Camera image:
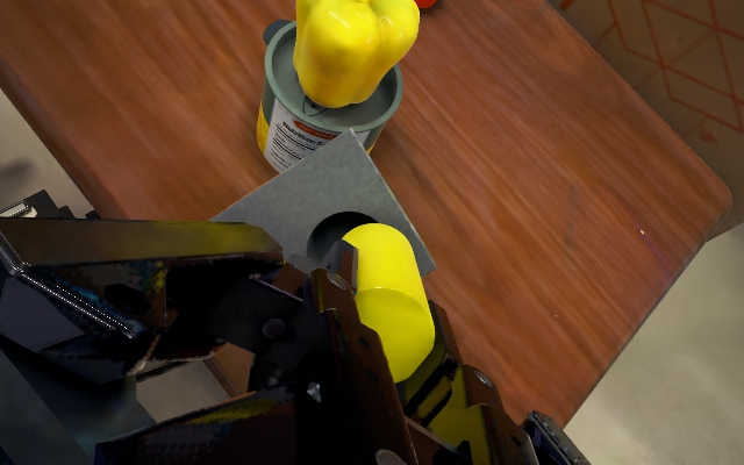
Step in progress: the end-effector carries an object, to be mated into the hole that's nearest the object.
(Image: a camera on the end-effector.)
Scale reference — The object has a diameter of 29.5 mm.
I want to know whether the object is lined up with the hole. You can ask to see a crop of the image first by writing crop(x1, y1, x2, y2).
crop(280, 180, 530, 430)
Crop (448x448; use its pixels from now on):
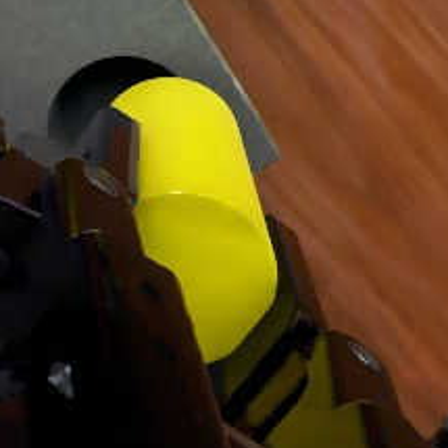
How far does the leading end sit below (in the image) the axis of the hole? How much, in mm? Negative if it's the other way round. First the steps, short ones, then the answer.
Leading end at (168, 145), hole at (123, 131)
Gap along the axis ≈ 2.9 mm
Pushed straight in, it lands at (167, 141)
Its miss has a component of 10.6 px toward the bottom of the picture
Scale that way ≈ 4.65 px/mm
Offset = 10.6 / 4.65 = 2.3 mm
So: 2.3
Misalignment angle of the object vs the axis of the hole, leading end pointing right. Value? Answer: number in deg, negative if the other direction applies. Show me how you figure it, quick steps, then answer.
Leading end at (168, 145)
50 mm back along its center line: (176, 258)
If it were straight, that would be at (178, 232)
The difference has a component of 2.4 px left
At about 6.48 px/mm, that's 2.4 / 6.48 = 0.4 mm
Its tail end leans asin(0.4 / 50) = 0° that way
So: 0
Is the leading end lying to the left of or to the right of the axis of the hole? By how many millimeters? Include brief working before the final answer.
Leading end at (168, 145), hole at (123, 131)
Gap along the axis ≈ 2.9 mm
Pushed straight in, it lands at (167, 141)
Its miss has a component of 43.7 px right
Scale that way ≈ 4.81 px/mm
Offset = 43.7 / 4.81 = 9.1 mm
So: Right, 9.1 mm
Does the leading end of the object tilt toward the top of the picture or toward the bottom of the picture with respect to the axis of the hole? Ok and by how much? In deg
Up, 5°
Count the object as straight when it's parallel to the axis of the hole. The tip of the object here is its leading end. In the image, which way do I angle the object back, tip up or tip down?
Tip down
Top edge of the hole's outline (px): (123, 55)
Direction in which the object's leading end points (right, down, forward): [-0.02, -0.30, 0.95]
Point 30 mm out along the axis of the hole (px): (121, 174)
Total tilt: 5°
